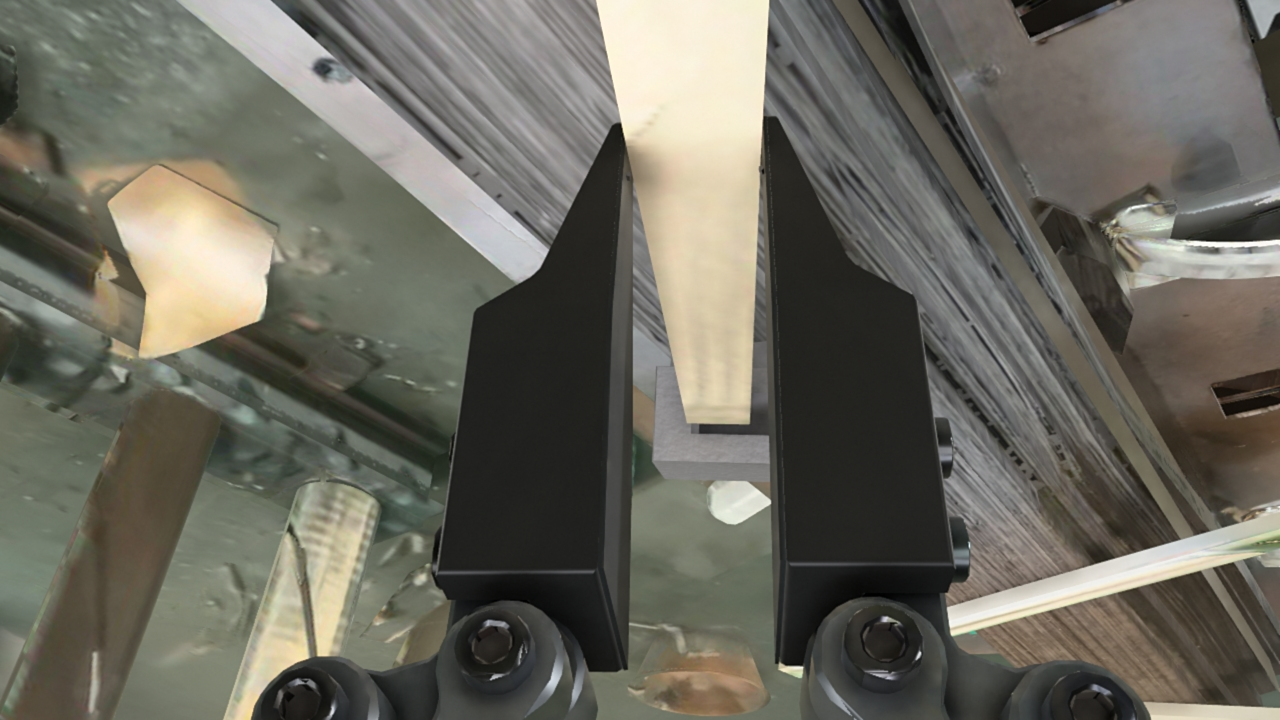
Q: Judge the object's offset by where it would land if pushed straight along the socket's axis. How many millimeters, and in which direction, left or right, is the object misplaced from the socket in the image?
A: 3 mm, left
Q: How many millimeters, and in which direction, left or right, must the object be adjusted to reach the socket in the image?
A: 3 mm, right
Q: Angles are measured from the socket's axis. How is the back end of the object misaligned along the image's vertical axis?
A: Tilted up
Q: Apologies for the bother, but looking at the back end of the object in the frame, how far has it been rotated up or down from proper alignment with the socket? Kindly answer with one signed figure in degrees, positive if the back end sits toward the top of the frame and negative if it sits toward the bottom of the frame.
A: +3°
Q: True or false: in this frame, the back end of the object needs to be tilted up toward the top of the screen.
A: False
